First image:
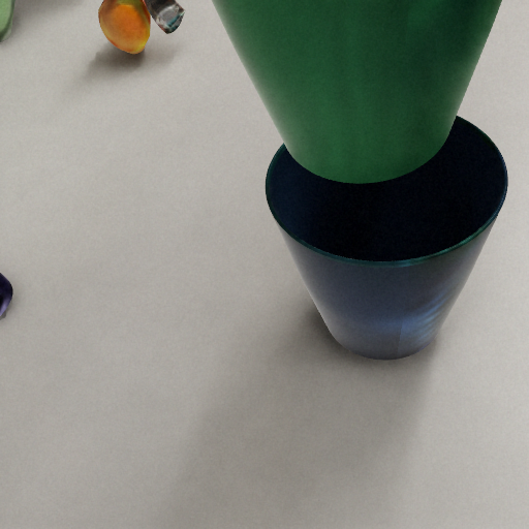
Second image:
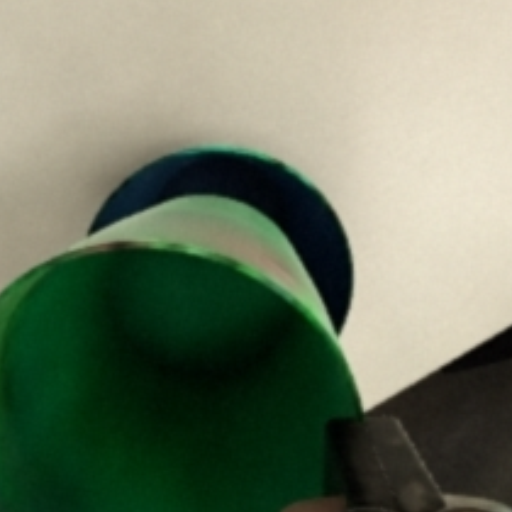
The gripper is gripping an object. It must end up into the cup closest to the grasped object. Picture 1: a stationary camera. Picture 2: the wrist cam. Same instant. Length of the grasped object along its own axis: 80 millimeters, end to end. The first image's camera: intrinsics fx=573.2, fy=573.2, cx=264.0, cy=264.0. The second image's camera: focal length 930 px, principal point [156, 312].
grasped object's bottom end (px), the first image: [364, 119]
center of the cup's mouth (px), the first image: [381, 172]
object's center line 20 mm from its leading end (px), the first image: [362, 66]
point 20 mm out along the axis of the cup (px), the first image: [382, 123]
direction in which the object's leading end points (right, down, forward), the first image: [0.17, 0.53, 0.83]
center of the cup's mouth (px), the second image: [215, 284]
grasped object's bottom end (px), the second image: [204, 289]
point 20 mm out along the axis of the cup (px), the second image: [214, 306]
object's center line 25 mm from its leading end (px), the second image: [192, 327]
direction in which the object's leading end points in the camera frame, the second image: [0.16, -0.38, 0.91]
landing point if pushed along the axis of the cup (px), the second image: [206, 268]
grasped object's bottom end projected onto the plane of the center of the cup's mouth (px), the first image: [365, 170]

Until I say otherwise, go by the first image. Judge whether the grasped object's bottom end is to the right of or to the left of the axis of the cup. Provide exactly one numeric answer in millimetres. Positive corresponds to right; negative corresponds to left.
-5

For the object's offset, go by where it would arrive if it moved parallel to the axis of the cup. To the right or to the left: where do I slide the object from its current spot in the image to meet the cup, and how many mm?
To the right, 5 mm

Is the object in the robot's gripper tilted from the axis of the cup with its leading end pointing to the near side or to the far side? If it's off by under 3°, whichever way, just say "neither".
far side

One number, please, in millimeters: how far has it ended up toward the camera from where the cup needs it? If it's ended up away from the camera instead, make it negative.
-1 mm

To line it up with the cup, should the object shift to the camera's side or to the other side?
the camera's side

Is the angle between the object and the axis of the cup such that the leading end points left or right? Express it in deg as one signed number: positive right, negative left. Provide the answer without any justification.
1
